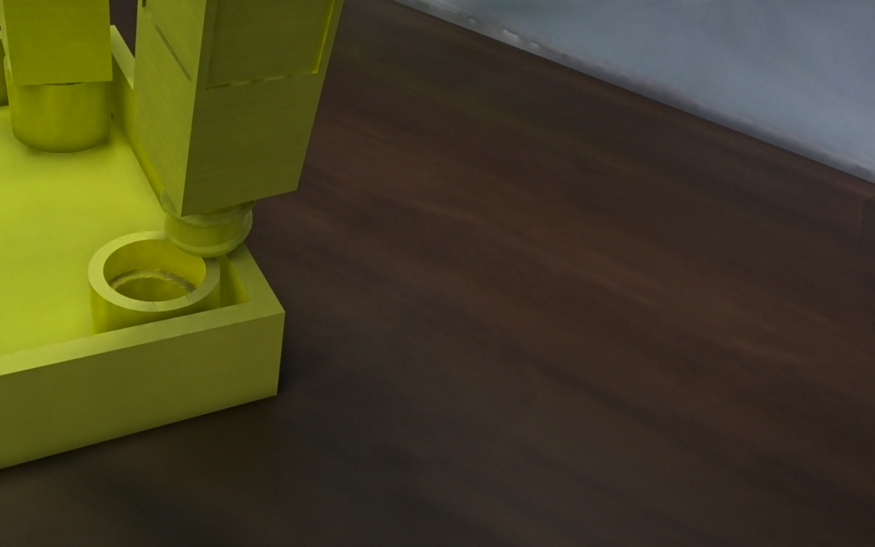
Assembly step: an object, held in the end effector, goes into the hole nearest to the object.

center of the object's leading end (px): (203, 229)
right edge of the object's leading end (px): (243, 232)
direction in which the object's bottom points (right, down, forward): [-0.29, 0.63, 0.72]
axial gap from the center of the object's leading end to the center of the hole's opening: 4.0 mm
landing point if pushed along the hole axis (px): (203, 241)
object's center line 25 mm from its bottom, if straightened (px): (205, 148)

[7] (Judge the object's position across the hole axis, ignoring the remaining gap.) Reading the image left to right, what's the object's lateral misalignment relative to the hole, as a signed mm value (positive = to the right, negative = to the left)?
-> +12.0 mm

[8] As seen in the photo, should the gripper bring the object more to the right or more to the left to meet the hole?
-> It should bring it more to the left.

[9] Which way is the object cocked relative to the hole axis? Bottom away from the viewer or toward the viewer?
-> away

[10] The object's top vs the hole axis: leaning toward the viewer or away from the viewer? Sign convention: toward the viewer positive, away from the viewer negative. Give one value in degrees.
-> 11

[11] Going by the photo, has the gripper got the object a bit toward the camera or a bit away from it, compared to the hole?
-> A bit away from the camera, 11.6 mm.

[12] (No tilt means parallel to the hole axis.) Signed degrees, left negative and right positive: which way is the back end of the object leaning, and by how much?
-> +4°

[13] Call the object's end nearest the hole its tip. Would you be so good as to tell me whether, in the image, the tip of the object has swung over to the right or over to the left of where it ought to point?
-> It has swung 4° over to the left.
